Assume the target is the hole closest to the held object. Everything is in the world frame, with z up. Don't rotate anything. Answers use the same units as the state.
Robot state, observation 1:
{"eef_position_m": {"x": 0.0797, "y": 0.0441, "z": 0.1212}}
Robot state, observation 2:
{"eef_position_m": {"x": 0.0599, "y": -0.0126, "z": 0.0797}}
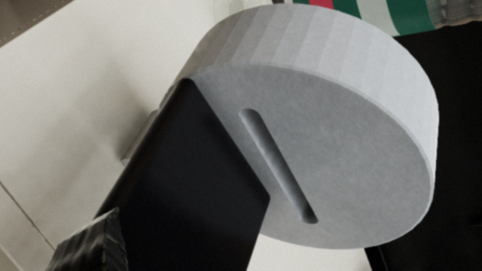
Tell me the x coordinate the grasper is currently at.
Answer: 0.0599
